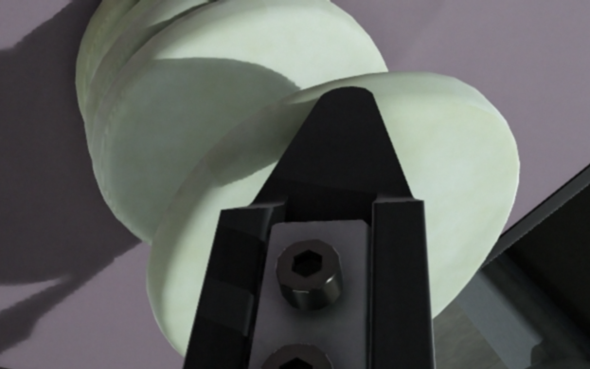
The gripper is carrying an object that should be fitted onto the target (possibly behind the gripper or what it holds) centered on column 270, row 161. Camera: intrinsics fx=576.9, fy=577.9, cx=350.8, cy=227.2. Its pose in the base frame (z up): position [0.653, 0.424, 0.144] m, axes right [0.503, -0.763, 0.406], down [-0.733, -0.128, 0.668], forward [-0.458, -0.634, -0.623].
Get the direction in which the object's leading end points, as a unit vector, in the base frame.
[-0.02, 0.01, -1.00]
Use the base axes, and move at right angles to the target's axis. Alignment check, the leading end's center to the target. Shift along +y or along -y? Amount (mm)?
+y, 1 mm
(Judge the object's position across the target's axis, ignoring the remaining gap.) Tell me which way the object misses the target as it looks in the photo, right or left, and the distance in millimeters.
Right, 6 millimeters
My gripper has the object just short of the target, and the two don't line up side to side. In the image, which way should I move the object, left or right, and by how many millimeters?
Left, 6 mm
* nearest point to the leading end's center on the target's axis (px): [321, 256]
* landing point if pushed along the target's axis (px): [286, 141]
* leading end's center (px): [341, 235]
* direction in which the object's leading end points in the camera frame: [-0.43, -0.66, 0.62]
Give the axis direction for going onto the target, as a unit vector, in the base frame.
[0.00, 0.00, -1.00]
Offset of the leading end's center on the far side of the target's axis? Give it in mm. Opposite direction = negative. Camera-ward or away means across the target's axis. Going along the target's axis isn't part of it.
-3
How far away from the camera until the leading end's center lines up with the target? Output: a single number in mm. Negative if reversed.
3
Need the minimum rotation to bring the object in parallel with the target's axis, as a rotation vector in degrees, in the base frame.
[-1, -1, 0]
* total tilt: 1°
